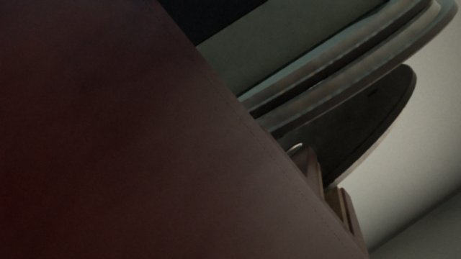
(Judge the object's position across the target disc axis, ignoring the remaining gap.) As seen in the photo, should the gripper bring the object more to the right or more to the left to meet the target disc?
It should bring it more to the right.
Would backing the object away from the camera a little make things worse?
Yes
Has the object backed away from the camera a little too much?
Yes
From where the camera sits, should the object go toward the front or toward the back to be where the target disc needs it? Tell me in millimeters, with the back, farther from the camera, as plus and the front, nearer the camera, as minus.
-5 mm
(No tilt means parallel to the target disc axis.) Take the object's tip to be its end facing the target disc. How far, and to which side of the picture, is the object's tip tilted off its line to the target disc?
7.1° to the left
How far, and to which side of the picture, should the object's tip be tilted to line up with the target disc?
7.1° to the right
